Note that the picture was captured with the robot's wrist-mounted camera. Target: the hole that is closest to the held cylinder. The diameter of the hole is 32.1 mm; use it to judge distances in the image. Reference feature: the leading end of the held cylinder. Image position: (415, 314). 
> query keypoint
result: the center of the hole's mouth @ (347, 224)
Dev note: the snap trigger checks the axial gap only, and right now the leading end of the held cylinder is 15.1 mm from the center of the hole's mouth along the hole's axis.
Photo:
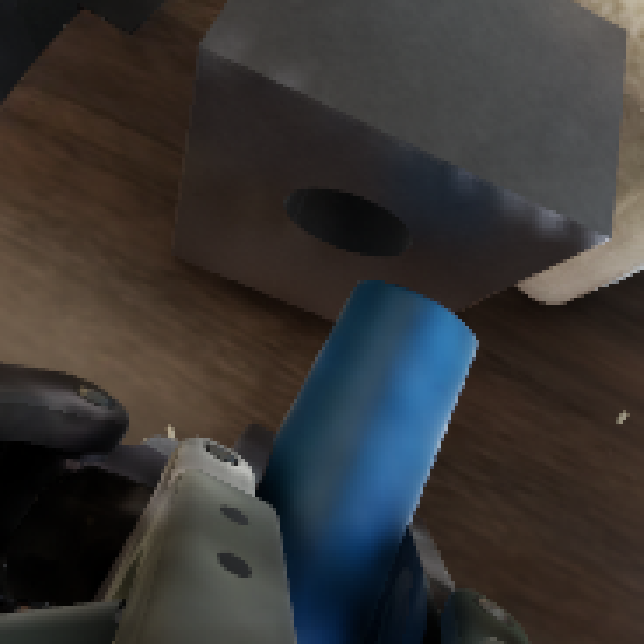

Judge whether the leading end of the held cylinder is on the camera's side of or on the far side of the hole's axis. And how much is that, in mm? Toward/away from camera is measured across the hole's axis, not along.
Far side, 2 mm
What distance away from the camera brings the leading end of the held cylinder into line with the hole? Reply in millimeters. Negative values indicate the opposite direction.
-2
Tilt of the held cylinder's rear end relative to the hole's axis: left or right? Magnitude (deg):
Left, 10 degrees
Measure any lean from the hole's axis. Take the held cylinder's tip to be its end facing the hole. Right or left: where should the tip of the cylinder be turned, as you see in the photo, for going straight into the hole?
left
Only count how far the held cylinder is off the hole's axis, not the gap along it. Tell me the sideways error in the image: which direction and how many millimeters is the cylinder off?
Right, 21 mm
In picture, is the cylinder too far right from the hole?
Yes
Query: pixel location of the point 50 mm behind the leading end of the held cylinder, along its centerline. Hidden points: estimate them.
(304, 556)
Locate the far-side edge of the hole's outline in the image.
(343, 249)
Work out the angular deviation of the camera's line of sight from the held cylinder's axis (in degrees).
72 degrees
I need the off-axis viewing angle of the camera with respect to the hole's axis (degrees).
66 degrees
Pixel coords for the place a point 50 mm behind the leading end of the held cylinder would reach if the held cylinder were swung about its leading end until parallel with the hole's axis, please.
(346, 577)
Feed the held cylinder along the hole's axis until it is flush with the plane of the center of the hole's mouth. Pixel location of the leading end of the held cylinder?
(431, 255)
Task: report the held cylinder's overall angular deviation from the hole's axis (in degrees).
10 degrees
